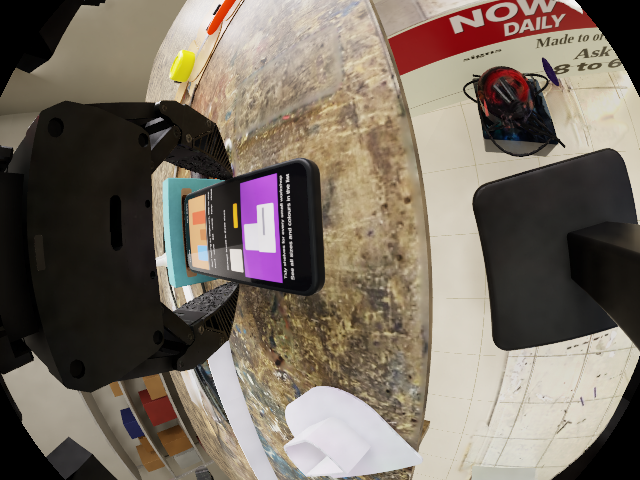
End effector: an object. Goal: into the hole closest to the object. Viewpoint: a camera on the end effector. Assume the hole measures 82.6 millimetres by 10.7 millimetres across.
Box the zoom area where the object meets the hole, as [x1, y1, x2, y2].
[110, 140, 350, 380]
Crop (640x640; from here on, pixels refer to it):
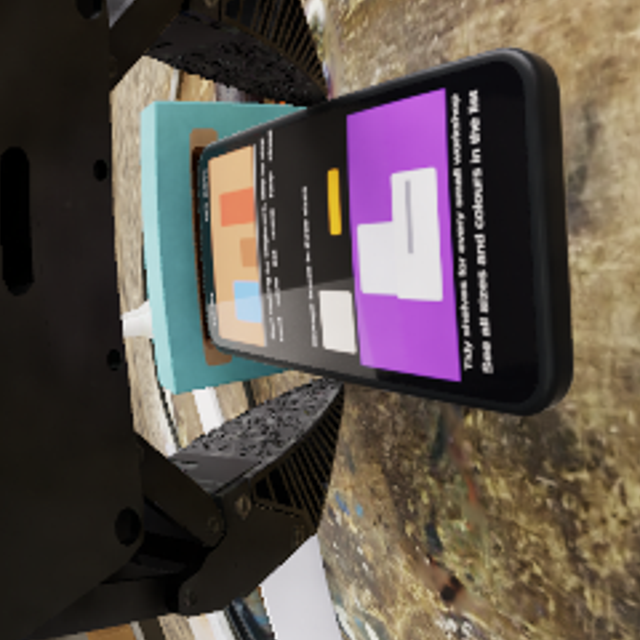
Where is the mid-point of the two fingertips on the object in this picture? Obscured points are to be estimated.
(339,240)
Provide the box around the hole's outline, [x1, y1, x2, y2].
[192, 146, 227, 347]
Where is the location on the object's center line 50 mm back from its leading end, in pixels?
(268,245)
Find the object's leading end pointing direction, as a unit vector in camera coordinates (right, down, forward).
[-0.82, 0.00, 0.57]
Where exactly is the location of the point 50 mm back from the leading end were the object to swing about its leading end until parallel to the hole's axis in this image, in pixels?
(257,249)
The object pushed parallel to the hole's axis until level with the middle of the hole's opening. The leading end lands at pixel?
(208,248)
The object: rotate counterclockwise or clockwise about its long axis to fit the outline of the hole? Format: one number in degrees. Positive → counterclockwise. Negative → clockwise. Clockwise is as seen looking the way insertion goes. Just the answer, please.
1
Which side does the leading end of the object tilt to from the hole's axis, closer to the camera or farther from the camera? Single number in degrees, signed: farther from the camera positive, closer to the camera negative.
-5
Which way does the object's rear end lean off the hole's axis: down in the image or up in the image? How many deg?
up, 1 degree
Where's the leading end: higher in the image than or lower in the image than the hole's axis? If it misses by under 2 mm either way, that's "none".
none
